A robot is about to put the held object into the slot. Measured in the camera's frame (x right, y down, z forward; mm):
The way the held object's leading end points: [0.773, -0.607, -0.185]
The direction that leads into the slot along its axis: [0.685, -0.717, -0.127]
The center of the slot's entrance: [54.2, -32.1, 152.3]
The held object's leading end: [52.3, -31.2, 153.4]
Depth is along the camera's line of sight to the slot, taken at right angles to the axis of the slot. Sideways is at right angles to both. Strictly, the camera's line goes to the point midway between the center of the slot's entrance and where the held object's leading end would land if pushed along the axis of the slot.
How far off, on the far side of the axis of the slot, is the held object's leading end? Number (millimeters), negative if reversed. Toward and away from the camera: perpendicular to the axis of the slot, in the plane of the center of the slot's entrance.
0.7
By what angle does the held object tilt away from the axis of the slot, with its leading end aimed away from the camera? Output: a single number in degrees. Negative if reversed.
-3
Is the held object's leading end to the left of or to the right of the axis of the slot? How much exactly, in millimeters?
left, 0.8 mm
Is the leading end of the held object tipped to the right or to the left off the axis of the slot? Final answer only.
right
